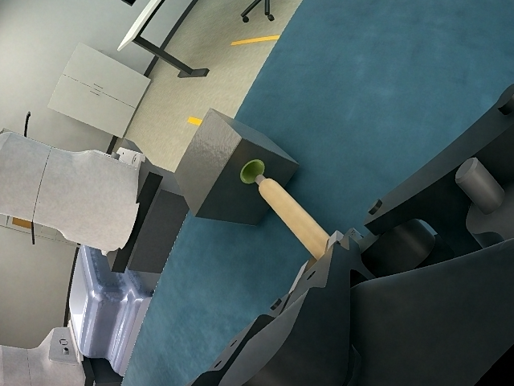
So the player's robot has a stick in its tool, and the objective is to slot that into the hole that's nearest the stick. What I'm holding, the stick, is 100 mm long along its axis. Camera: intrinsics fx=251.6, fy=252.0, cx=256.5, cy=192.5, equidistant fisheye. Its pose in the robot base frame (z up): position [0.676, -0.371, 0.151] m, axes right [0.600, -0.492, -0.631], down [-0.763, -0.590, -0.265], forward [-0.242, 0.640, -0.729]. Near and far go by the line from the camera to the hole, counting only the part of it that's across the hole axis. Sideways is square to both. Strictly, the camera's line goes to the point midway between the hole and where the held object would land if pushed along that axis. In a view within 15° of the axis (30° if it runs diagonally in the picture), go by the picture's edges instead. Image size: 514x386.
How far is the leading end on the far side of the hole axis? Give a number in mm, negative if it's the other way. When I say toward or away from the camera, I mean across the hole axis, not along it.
2
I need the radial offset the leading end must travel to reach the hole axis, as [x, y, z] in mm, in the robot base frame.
[0.4, 0.0, 2.4]
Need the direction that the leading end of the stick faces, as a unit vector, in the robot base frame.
[0.01, 1.00, 0.07]
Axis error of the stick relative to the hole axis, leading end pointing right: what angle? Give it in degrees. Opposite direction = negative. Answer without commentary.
-1
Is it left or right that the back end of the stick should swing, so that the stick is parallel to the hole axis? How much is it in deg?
Left, 1°
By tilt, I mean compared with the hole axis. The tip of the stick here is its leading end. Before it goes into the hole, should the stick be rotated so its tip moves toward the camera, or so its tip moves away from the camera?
It should be rotated so its tip moves away from the camera.
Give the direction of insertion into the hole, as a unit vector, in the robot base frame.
[0.00, 1.00, 0.00]
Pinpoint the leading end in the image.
[258, 177]
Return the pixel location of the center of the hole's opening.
[252, 171]
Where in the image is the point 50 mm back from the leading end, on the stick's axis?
[309, 232]
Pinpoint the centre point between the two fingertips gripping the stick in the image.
[334, 266]
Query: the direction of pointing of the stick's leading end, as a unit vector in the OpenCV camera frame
[-0.53, -0.61, 0.59]
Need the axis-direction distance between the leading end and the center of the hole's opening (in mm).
5 mm
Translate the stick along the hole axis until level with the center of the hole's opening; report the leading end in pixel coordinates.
[254, 173]
